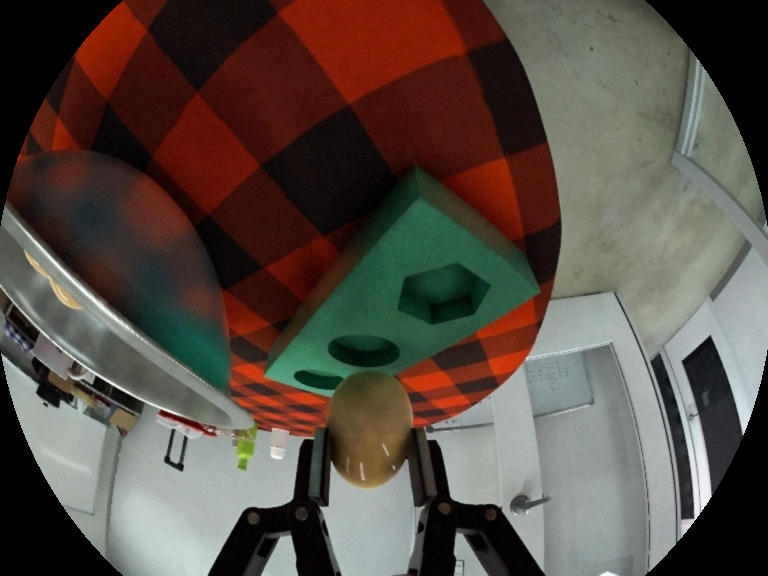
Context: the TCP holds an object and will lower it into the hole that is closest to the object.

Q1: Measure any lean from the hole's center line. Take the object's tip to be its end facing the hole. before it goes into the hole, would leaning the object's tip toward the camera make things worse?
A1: yes
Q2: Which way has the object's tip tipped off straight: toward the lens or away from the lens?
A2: Toward the lens, by 19.2°.
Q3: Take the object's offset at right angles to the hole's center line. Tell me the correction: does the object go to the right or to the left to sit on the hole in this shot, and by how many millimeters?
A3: To the left, 6 millimeters
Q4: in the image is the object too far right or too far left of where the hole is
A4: too far right
